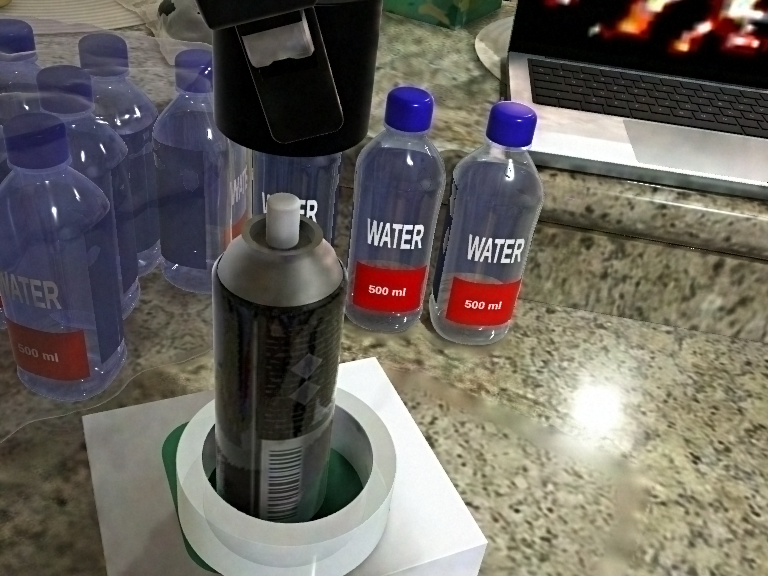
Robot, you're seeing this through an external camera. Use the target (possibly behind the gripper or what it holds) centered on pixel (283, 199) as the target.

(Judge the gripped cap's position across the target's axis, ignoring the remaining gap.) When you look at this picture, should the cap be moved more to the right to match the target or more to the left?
left
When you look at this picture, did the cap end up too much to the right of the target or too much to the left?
right
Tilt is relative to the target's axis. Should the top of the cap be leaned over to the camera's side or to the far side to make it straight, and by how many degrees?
To the far side, 2 degrees.
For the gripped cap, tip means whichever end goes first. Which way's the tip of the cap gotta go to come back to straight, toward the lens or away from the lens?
Toward
